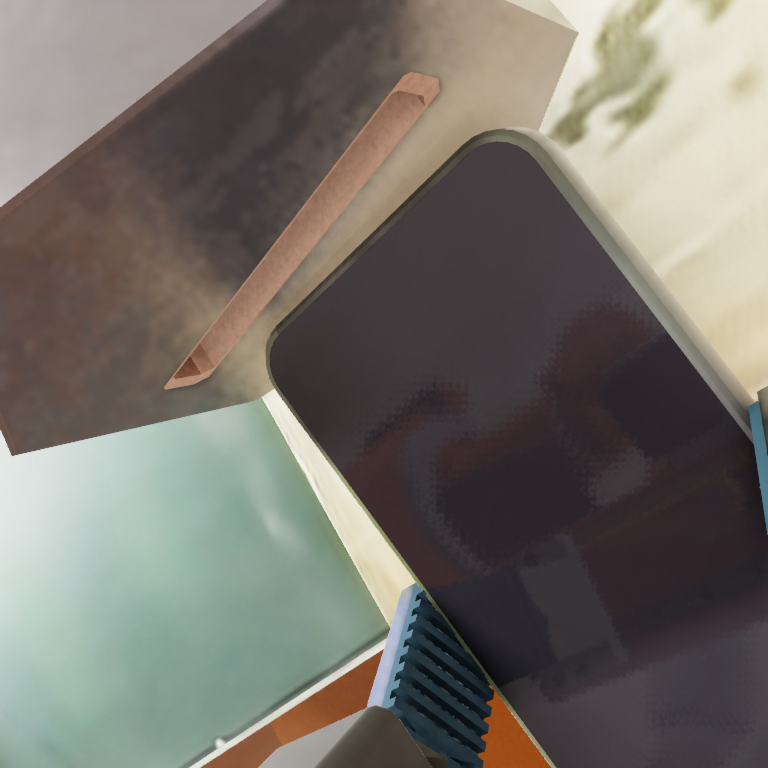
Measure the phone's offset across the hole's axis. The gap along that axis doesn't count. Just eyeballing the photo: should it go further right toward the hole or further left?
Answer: It should go further left.
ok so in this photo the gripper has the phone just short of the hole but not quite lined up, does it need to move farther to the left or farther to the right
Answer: farther to the left
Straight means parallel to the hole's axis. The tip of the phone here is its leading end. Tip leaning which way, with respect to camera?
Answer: Toward the camera.
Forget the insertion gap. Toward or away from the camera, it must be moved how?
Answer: Toward the camera
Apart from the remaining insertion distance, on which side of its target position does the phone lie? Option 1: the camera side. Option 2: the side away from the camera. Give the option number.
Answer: 2
